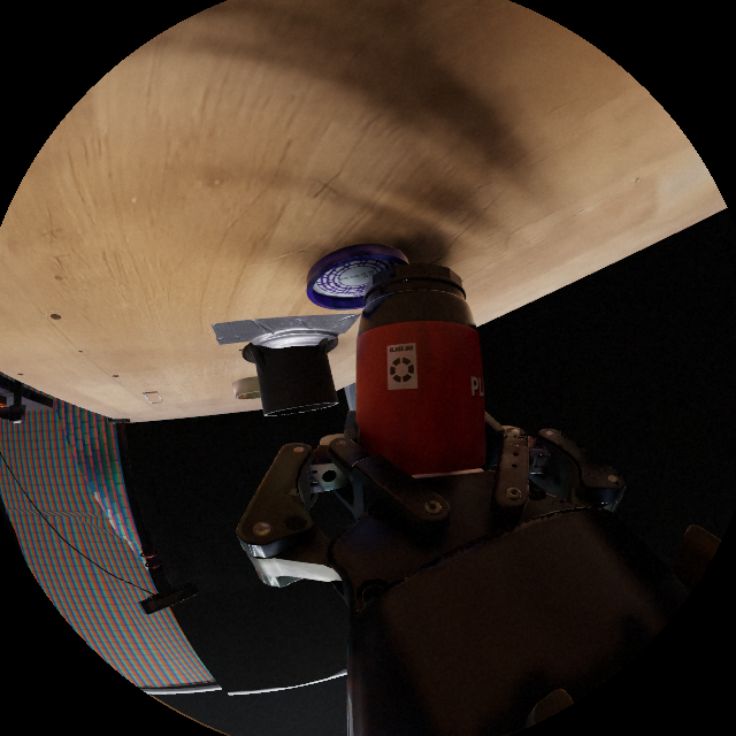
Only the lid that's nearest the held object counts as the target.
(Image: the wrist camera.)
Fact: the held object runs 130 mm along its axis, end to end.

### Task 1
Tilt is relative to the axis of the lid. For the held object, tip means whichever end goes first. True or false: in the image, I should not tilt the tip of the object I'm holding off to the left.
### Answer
False
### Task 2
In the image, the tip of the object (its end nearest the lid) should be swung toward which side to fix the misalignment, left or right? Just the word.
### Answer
left
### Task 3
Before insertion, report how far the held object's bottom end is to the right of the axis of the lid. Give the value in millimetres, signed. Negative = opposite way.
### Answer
32.0
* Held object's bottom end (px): [413, 286]
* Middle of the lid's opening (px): [360, 286]
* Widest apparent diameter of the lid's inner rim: 96 px
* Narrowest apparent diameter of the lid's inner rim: 45 px
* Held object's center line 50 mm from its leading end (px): [418, 365]
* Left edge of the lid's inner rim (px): [315, 299]
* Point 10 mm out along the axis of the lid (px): [363, 300]
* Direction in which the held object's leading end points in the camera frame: [-0.01, -0.99, 0.17]
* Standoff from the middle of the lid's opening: 7.0 mm
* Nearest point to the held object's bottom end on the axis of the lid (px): [362, 296]
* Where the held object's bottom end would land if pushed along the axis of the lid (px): [410, 276]
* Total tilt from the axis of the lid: 11°
